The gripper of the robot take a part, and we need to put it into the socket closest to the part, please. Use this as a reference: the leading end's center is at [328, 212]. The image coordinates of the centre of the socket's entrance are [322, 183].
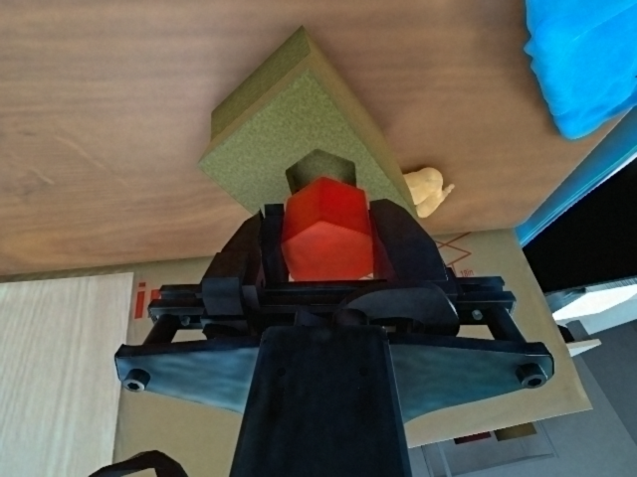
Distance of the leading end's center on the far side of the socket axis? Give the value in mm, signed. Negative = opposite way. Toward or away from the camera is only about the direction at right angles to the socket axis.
-1.9
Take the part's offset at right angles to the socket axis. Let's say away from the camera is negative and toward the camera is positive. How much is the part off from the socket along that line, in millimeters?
+1.9 mm
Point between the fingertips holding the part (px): [328, 228]
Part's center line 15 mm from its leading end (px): [328, 237]
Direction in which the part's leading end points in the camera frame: [0.02, -0.68, 0.74]
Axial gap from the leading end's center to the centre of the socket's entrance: 24.4 mm
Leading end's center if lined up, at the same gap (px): [321, 216]
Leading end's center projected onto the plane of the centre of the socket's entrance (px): [328, 180]
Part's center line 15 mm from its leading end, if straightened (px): [328, 236]
